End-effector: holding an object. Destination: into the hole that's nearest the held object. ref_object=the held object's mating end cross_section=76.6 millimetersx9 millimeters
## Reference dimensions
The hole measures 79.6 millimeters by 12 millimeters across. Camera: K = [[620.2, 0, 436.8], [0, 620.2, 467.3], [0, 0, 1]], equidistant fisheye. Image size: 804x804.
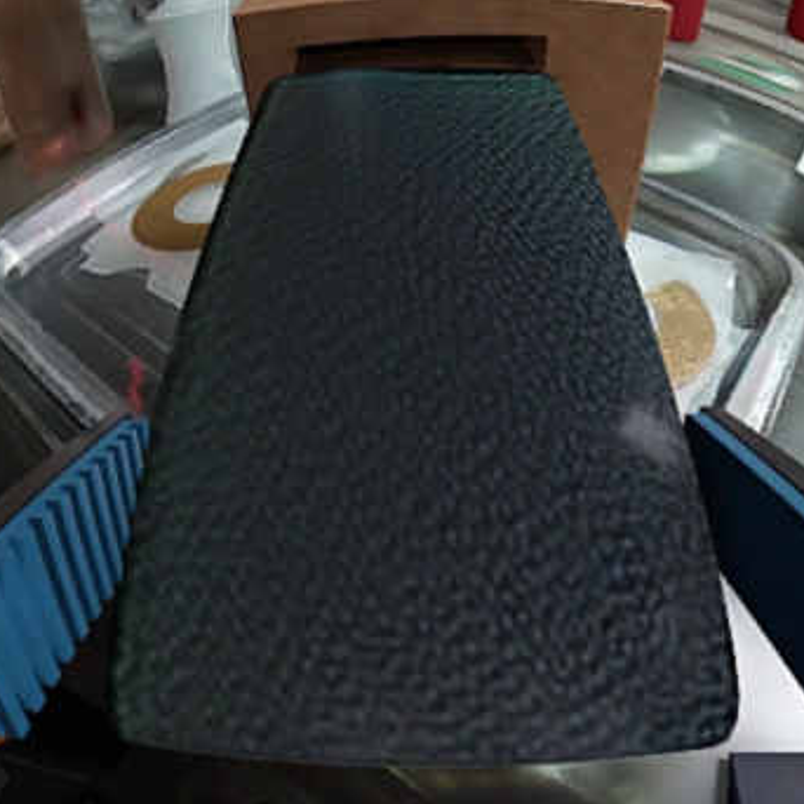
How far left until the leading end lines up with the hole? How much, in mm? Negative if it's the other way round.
-4.1
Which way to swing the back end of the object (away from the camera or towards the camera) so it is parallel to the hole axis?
towards
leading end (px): (412, 80)
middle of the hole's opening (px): (419, 53)
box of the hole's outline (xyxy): [285, 35, 548, 83]
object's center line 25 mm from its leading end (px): (412, 122)
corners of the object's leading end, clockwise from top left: (280, 73), (544, 69), (540, 97), (284, 101)
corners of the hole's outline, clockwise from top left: (285, 48), (548, 35), (545, 69), (290, 83)
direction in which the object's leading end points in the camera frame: [-0.03, -0.87, 0.48]
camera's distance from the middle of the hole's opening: 20.2 cm
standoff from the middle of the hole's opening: 25.7 mm
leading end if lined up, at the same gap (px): (428, 79)
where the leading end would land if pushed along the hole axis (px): (405, 54)
